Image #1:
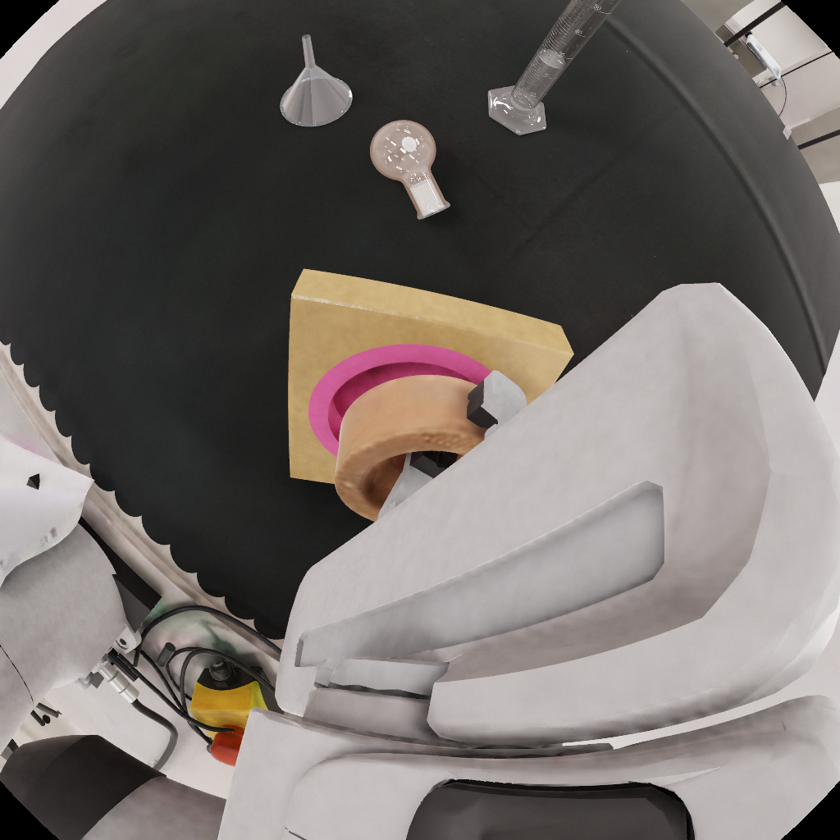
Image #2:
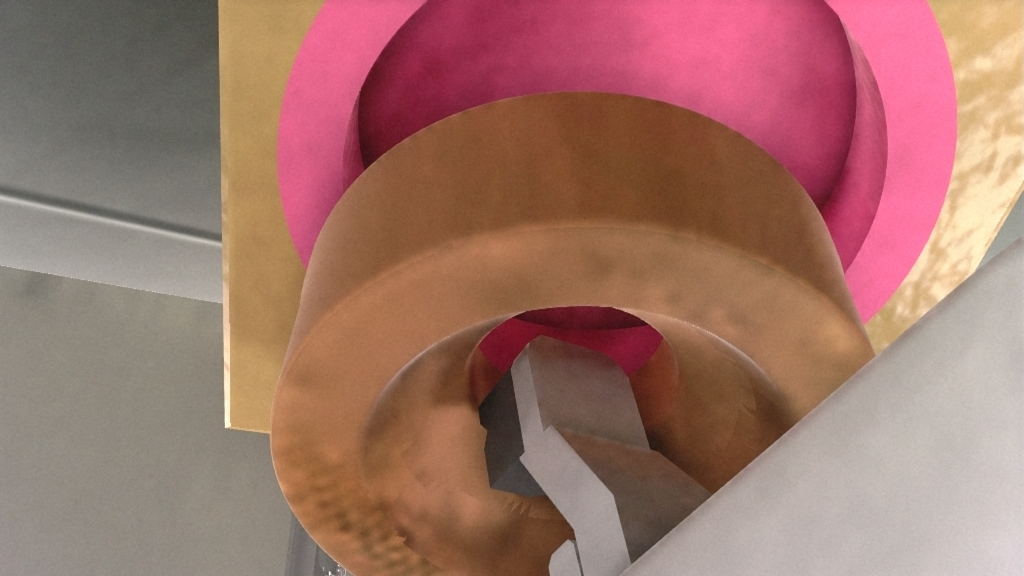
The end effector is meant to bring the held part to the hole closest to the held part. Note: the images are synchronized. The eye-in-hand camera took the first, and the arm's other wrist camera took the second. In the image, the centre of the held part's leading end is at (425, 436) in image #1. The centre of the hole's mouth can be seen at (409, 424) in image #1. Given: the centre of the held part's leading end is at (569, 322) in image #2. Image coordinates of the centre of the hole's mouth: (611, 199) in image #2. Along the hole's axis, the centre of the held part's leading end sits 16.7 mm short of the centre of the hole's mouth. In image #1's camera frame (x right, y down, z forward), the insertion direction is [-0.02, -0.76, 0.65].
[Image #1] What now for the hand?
Move the held part 8 mm left and 11 mm away from the camera. Then slide it straight in.
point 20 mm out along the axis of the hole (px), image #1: (409, 455)
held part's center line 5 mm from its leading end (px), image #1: (425, 444)
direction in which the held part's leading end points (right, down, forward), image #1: [-0.02, -0.75, 0.66]
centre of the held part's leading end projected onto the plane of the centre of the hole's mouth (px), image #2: (565, 257)
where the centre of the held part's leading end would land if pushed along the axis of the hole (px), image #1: (424, 410)
